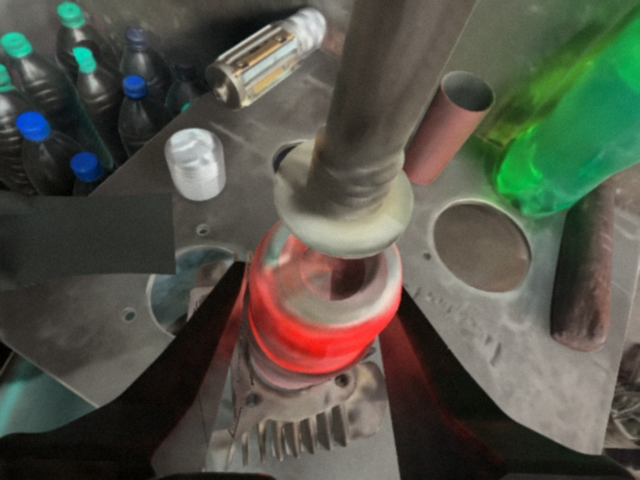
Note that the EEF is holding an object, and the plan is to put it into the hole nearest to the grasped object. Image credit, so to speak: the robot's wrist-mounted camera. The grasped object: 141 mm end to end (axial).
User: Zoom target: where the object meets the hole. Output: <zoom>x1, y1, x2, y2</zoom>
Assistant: <zoom>160, 170, 470, 480</zoom>
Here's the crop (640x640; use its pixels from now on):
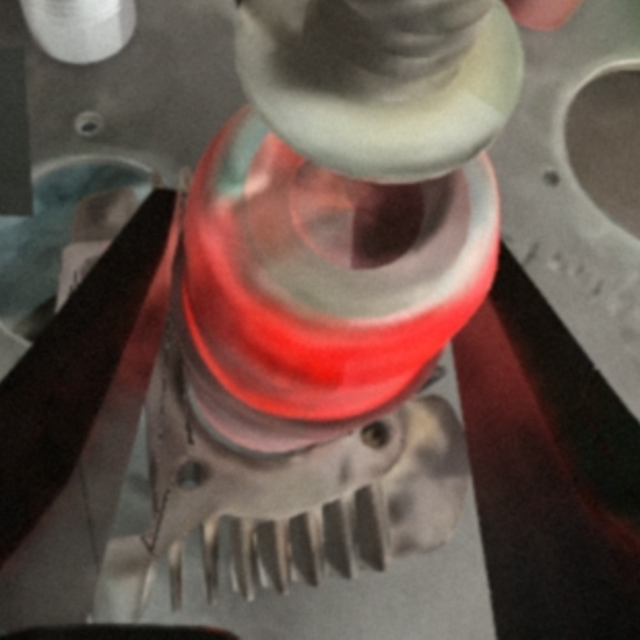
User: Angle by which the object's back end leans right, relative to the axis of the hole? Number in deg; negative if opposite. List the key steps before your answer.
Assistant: Lower end at (275, 361)
50 mm back along its center line: (291, 329)
If it were straight, that would be at (298, 314)
The difference has a component of 5.9 px left
At about 4.62 px/mm, that's 5.9 / 4.62 = 1.3 mm
Its back end leans asin(1.3 / 50) = 1° that way, so its lower end points right
=> -1
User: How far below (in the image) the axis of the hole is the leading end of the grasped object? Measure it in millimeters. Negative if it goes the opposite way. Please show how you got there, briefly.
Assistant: Lower end at (275, 361), hole at (272, 366)
Gap along the axis ≈ 7.2 mm
Pushed straight in, it lands at (273, 366)
Its miss has a component of 0.5 px toward the top of the picture
Scale that way ≈ 3.65 px/mm
Offset = 0.5 / 3.65 = 0.1 mm
=> -0.1
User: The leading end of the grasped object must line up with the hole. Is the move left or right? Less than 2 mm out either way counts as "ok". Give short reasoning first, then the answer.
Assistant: Lower end at (275, 361), hole at (272, 366)
Gap along the axis ≈ 7.2 mm
Pushed straight in, it lands at (273, 366)
Its miss has a component of 0.8 px right
Scale that way ≈ 3.58 px/mm
Offset = 0.8 / 3.58 = 0.2 mm
=> ok
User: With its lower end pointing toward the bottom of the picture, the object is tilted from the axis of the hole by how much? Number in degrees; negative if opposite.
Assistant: -4
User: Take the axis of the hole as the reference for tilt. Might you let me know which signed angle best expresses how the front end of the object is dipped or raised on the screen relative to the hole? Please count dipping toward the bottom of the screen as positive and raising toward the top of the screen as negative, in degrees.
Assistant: -4°
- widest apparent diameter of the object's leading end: 176 px
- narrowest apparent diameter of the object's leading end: 169 px
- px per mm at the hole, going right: 3.6
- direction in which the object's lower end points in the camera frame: [-0.13, 0.38, 0.92]
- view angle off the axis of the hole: 12 degrees
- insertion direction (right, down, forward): [-0.16, 0.44, 0.88]
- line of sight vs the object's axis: 8 degrees
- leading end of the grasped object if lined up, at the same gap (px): (274, 361)
